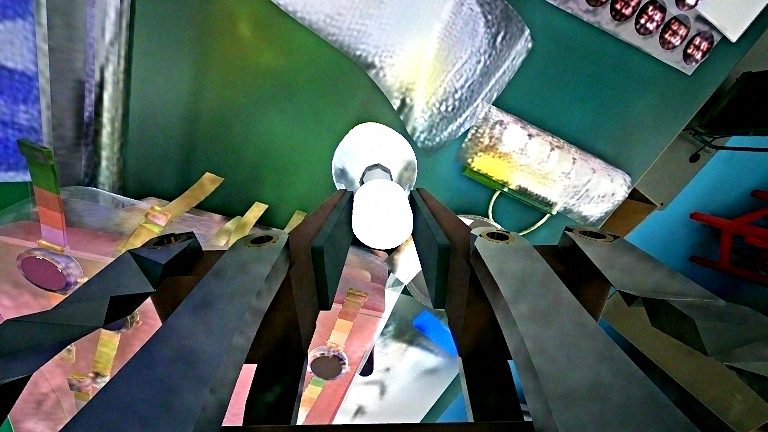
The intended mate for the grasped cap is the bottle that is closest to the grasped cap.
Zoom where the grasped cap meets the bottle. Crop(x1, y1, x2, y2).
crop(320, 130, 440, 250)
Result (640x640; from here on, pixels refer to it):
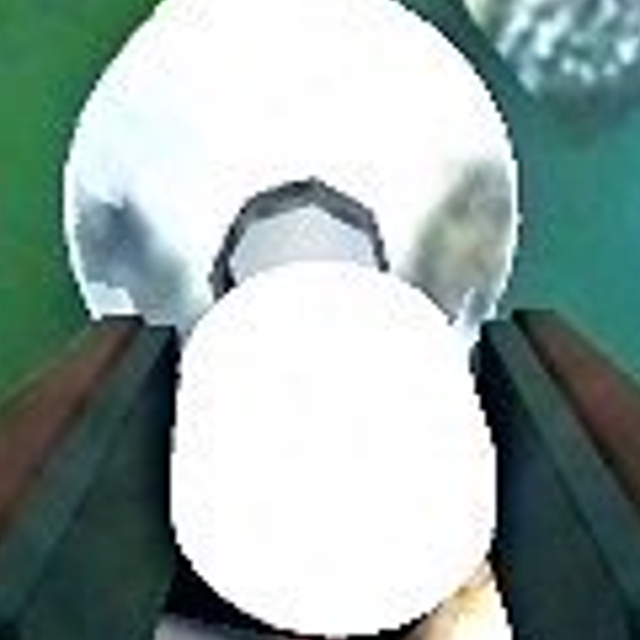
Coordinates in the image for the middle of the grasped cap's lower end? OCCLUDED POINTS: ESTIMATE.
(324, 398)
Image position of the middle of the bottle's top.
(302, 289)
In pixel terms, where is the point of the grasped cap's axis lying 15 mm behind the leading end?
(325, 486)
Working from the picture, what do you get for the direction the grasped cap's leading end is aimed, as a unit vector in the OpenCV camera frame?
[-0.02, -0.54, 0.84]
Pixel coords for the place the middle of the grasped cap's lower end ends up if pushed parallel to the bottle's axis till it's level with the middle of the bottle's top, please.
(321, 310)
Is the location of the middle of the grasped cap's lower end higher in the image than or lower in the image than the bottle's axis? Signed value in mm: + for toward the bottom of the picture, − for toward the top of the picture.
2.7
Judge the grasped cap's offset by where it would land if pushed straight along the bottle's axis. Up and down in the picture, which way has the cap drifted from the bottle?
Down
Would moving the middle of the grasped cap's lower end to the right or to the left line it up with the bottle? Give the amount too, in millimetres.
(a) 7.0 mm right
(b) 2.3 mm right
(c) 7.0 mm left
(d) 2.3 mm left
d
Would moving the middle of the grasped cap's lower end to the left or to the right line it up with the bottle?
Left
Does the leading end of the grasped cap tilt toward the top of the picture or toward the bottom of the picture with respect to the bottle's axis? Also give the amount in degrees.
Up, 12°
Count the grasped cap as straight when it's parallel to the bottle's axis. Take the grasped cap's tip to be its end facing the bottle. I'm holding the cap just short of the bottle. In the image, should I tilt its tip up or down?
Down
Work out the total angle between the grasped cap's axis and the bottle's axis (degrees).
12°
